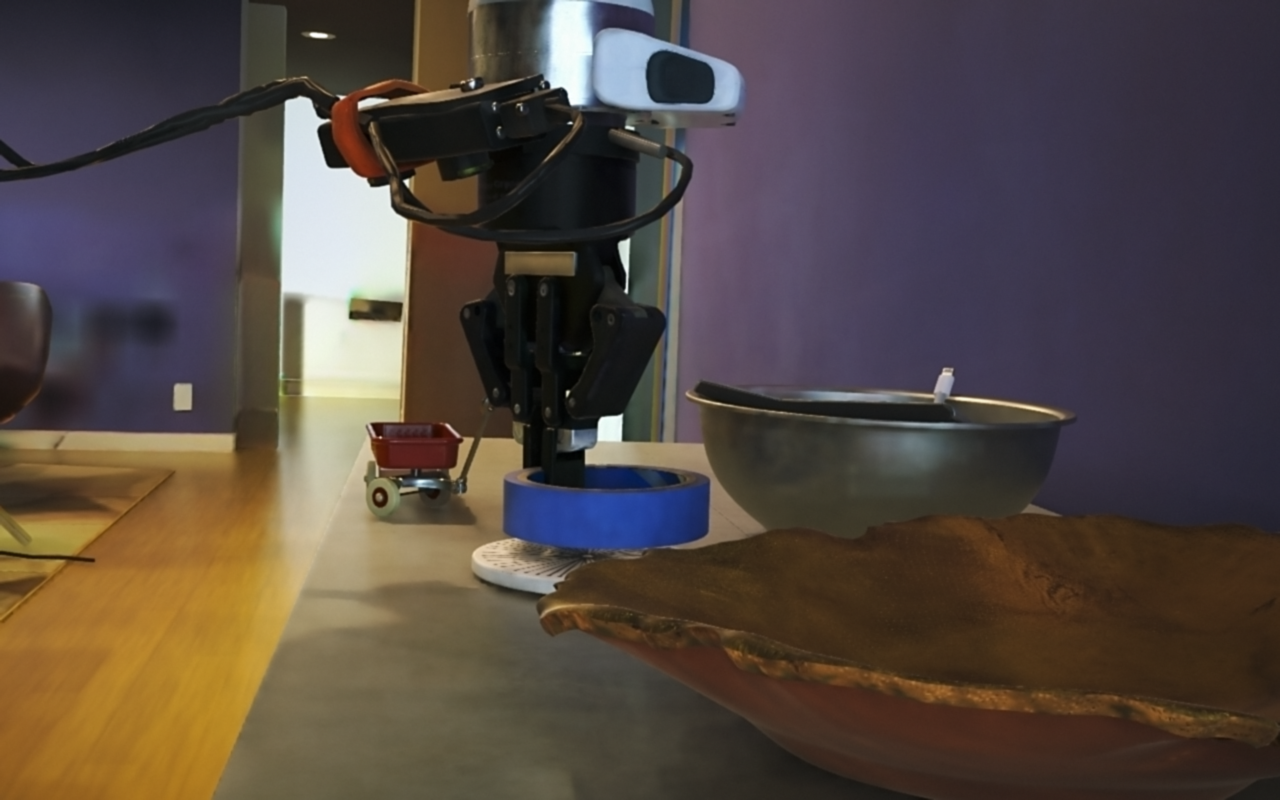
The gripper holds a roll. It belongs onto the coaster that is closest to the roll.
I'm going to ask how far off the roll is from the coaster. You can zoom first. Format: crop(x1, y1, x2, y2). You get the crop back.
crop(370, 360, 790, 780)
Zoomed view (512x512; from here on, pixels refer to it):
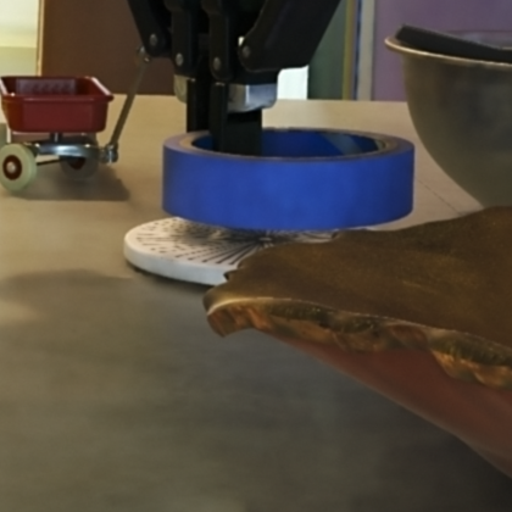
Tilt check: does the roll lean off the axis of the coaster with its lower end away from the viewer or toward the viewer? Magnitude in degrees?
0°
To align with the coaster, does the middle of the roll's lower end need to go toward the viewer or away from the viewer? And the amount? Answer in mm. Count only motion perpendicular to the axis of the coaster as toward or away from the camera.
Hard to tell from this view: somewhere between 23.0 mm toward and 13.0 mm toward. I'd look again from closer, or from another side.
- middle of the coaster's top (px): (266, 239)
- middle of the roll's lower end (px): (287, 206)
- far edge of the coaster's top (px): (268, 213)
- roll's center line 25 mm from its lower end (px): (288, 140)
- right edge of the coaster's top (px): (407, 244)
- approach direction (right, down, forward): [-0.04, 1.00, 0.08]
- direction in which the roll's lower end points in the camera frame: [-0.01, 1.00, 0.08]
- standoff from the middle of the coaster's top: 9.8 mm
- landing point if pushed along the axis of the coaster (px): (286, 231)
